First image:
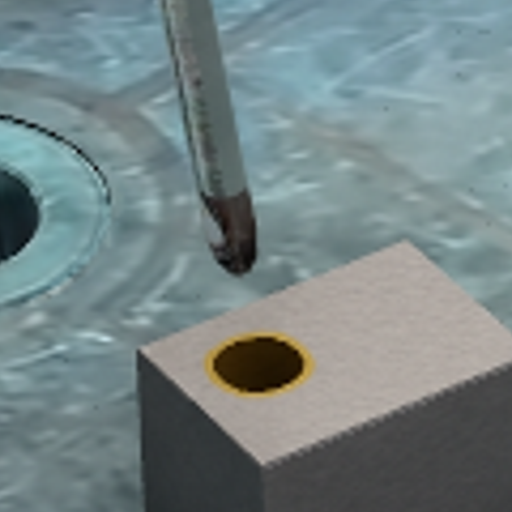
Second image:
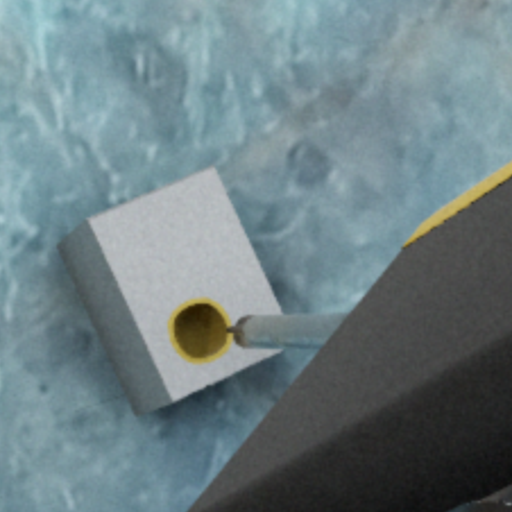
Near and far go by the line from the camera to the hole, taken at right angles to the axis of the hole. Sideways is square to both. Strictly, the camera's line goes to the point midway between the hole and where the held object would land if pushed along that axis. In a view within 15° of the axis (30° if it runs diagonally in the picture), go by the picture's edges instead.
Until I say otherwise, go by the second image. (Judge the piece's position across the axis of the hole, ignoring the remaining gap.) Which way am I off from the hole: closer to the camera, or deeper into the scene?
Deeper into the scene.

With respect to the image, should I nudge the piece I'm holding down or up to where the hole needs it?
up

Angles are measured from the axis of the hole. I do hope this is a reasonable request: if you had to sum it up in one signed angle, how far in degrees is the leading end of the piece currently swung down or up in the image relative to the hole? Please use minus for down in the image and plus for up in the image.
+7.9°

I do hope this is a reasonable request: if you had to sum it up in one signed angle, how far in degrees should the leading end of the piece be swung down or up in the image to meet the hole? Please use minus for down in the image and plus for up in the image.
-7.9°

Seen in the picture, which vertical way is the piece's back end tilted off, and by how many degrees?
Down, 7.9°
